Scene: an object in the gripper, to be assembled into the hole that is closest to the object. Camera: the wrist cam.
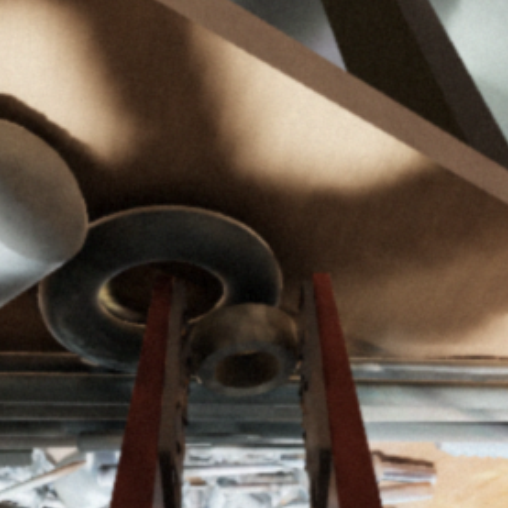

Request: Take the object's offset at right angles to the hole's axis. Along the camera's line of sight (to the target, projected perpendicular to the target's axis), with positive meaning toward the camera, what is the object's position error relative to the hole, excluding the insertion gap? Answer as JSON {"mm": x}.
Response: {"mm": -6.2}
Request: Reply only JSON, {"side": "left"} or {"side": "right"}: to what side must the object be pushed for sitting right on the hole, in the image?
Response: {"side": "left"}
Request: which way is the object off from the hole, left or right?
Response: right
